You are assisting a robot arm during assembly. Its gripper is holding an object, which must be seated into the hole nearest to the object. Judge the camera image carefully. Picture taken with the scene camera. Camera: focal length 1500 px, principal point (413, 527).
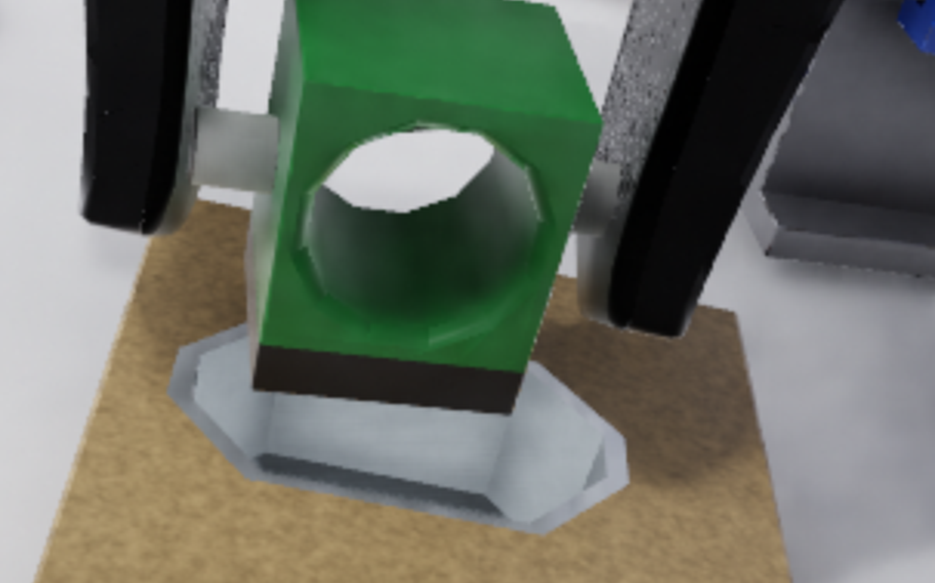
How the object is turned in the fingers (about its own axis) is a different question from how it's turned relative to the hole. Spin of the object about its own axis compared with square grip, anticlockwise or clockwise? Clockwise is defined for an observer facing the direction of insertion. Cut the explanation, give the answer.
Anticlockwise
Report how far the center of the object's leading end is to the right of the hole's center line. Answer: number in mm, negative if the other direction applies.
-4.3
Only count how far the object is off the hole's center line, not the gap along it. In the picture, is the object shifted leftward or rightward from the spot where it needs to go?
It's shifted leftward.
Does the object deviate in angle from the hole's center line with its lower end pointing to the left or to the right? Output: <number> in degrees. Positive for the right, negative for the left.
0
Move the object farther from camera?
No
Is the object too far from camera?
Yes
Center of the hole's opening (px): (403, 416)
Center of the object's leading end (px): (373, 335)
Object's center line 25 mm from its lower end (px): (434, 68)
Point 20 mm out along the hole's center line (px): (455, 223)
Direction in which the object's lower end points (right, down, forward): [-0.21, 0.73, 0.65]
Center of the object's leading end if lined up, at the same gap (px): (418, 360)
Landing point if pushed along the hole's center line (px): (359, 391)
